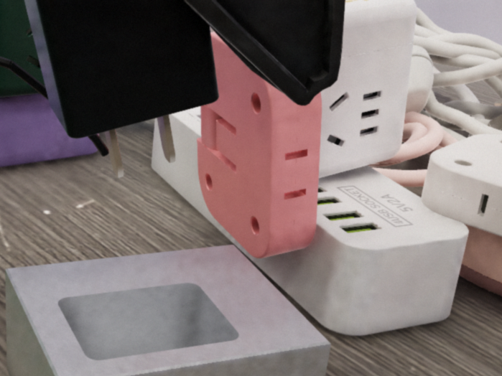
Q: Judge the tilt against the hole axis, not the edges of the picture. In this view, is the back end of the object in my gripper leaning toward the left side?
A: Yes
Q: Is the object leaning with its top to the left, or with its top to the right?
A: Top to the left
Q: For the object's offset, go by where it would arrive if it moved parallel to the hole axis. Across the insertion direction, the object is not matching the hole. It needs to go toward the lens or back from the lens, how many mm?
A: Toward the lens, 9 mm.
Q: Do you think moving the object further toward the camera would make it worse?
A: No
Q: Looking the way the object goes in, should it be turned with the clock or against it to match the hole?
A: Against it
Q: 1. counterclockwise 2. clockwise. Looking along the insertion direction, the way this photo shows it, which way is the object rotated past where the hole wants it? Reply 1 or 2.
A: 2
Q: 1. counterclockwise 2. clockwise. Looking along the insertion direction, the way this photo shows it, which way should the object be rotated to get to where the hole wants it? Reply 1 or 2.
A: 1
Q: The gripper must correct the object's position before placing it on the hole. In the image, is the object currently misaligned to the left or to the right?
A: To the left
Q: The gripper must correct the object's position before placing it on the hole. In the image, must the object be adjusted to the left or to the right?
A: To the right
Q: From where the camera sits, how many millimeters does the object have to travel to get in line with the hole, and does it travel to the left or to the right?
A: 3 mm, to the right
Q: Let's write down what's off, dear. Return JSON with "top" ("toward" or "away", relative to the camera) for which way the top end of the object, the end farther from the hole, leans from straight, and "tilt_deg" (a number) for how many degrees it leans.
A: {"top": "toward", "tilt_deg": 4}
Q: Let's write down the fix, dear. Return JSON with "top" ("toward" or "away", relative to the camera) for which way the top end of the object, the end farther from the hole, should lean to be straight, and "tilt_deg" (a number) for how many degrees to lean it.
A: {"top": "away", "tilt_deg": 4}
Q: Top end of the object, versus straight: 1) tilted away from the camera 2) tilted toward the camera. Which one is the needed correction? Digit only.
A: 1
